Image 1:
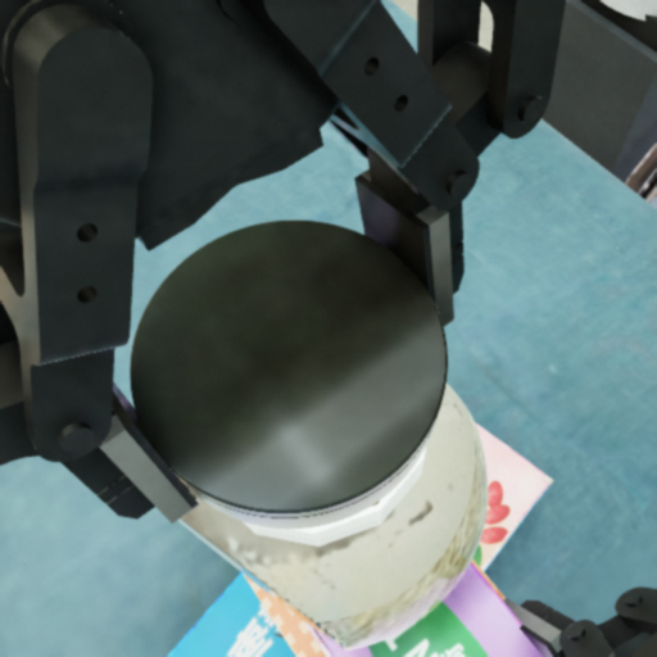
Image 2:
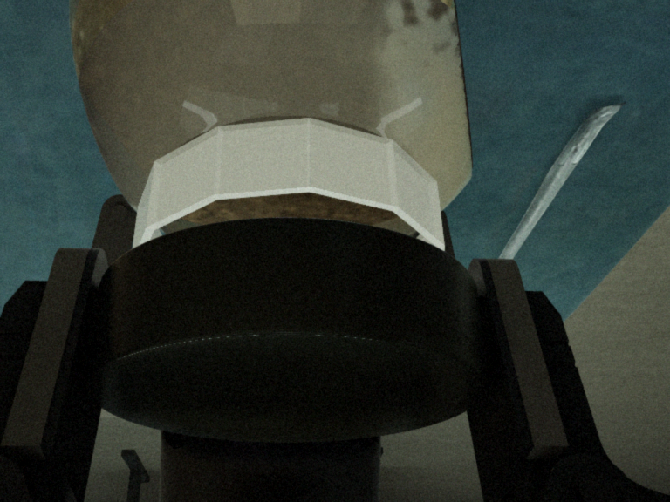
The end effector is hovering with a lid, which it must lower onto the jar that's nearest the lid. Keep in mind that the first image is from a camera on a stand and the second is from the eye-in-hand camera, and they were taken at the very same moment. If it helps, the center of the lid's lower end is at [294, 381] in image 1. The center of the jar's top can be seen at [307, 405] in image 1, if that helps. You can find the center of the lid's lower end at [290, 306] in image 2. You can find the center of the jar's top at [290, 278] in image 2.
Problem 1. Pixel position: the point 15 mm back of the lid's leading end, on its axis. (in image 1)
[288, 354]
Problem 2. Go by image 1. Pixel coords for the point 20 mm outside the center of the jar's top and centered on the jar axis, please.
[299, 368]
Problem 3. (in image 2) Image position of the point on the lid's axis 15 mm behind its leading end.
[289, 389]
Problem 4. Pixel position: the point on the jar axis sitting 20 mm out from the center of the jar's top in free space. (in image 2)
[291, 380]
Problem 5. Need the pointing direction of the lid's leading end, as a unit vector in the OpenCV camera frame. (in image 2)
[-0.02, -0.89, 0.45]
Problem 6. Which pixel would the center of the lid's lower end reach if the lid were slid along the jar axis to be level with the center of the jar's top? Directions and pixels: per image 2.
[290, 269]
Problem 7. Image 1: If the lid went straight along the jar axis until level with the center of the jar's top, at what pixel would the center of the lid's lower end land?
[297, 394]
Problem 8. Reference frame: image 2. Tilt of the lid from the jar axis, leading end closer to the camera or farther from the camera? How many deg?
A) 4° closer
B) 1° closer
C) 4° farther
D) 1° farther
A
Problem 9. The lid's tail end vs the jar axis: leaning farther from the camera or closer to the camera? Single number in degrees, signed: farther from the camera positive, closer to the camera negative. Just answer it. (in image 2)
+4
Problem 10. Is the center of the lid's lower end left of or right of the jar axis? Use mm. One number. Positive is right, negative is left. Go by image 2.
0.0
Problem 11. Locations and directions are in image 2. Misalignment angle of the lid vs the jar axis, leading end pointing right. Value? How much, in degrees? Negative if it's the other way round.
+1
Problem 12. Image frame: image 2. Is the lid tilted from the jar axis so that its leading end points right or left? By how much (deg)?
Right, 1°
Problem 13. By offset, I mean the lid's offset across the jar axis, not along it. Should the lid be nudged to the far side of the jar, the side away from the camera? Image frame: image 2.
Yes
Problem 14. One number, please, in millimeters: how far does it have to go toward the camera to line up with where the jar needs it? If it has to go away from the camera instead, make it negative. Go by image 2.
-3.6 mm
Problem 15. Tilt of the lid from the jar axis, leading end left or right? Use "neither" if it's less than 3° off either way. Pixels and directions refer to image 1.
neither
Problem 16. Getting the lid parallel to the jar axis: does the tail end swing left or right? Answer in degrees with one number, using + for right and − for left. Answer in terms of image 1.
-1
